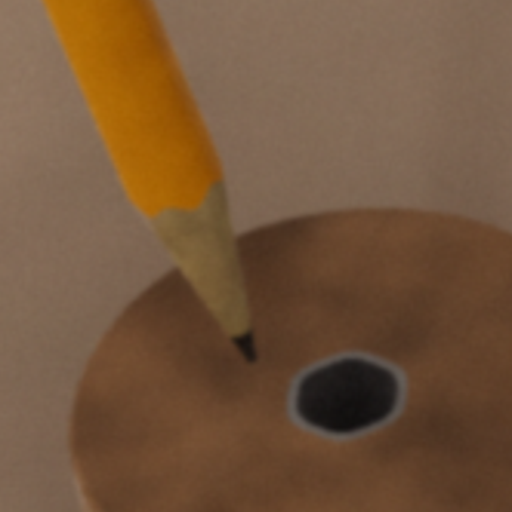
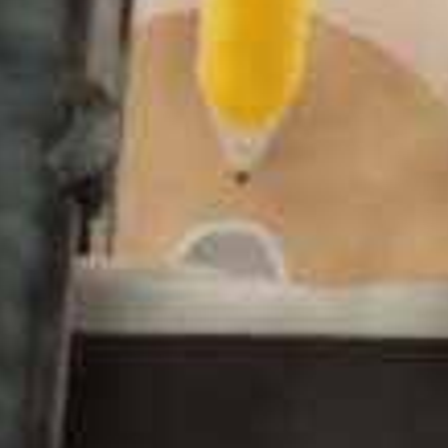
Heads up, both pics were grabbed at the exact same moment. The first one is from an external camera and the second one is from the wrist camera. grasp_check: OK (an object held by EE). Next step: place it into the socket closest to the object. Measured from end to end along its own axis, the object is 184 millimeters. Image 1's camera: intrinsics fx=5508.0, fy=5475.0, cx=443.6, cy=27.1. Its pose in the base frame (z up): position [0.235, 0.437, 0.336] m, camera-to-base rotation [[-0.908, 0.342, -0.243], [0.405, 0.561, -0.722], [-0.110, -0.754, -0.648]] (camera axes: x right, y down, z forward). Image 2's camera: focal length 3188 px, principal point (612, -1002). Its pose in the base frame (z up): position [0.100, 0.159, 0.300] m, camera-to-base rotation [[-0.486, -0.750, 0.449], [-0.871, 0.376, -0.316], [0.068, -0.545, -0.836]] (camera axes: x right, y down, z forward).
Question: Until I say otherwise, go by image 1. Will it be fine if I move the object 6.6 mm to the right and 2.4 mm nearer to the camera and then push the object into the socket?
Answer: No. Swing the object's back end 10 degrees to the right and 5 degrees nearer to the camera, pivoting on its leading end. Then make that move, and guide it straight in.
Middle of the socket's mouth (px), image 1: (347, 395)
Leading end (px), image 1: (252, 361)
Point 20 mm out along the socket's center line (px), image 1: (314, 204)
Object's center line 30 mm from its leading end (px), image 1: (124, 62)
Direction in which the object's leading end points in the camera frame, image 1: [0.29, 0.77, 0.57]
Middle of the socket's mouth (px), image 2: (225, 284)
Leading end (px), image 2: (241, 180)
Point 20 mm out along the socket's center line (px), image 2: (215, 227)
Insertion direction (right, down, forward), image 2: [-0.07, 0.54, 0.84]
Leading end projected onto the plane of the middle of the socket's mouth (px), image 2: (242, 189)
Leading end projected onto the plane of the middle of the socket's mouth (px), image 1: (258, 389)
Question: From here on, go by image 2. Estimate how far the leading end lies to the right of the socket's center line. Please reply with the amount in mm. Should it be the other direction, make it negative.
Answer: 0.8
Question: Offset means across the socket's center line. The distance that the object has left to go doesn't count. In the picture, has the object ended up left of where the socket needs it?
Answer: No
